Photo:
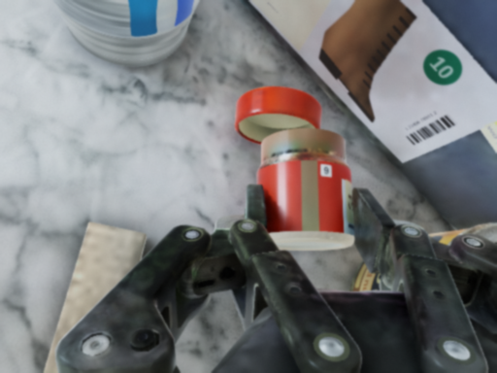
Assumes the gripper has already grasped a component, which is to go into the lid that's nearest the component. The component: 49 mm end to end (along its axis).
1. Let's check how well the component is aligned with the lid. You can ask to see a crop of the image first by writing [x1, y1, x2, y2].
[190, 60, 430, 300]
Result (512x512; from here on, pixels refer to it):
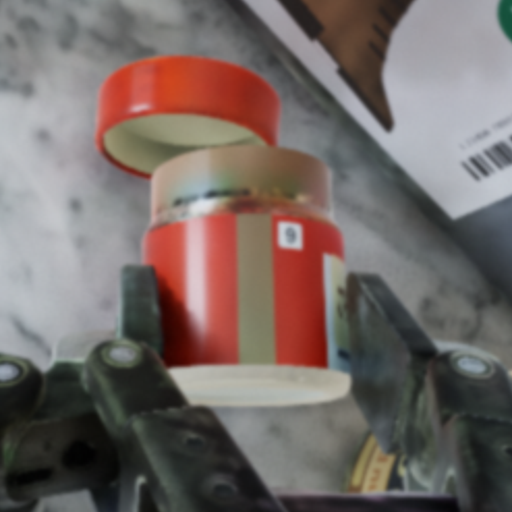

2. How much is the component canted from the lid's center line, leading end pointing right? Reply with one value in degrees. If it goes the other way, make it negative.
-4

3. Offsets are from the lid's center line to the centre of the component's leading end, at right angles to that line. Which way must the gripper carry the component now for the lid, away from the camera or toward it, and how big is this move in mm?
Away from the camera, 5 mm.

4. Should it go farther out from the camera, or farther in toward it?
Farther out from the camera, 5 mm.
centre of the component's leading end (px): [239, 180]
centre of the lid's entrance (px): [184, 152]
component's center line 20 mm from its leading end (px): [241, 265]
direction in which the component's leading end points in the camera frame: [0.02, -0.97, 0.25]
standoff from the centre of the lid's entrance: 8 mm
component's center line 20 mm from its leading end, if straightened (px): [234, 264]
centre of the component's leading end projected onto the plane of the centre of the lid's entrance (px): [241, 146]
